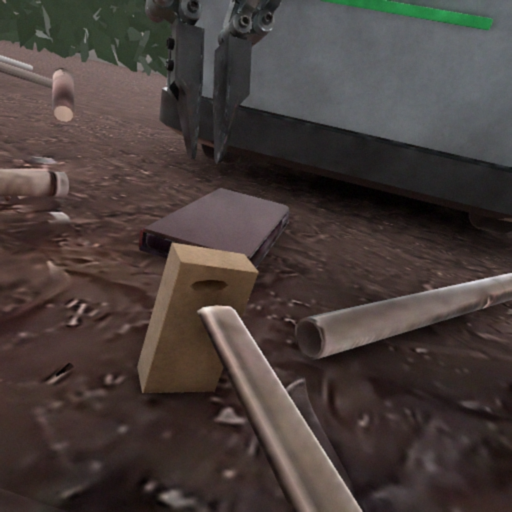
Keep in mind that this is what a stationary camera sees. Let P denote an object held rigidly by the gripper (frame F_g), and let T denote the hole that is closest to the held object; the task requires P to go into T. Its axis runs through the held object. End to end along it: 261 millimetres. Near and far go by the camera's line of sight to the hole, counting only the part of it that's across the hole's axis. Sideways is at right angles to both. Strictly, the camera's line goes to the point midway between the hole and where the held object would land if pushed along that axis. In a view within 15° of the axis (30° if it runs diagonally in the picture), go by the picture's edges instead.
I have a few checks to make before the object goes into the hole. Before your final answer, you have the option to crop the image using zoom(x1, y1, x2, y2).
zoom(140, 270, 280, 410)
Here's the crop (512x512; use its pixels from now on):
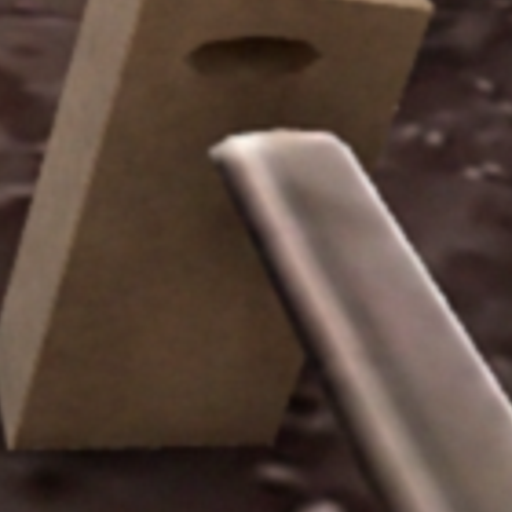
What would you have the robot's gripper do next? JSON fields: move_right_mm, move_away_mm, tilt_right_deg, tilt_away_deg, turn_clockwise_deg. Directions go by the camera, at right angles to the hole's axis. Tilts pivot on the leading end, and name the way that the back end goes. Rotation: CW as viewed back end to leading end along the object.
{"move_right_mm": 2.0, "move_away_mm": -2.7, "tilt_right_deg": -1, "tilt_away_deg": 2, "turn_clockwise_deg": 0}
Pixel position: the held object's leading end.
(279, 148)
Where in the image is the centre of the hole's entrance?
(253, 57)
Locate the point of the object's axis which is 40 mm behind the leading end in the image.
(440, 439)
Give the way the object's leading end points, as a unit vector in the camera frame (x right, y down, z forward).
[-0.37, -0.40, 0.84]
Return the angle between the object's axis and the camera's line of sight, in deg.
36°
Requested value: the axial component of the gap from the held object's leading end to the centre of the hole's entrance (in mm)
11.5 mm
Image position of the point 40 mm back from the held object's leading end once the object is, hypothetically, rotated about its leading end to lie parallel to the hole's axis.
(440, 453)
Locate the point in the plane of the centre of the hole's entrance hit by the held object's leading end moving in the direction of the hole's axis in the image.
(246, 86)
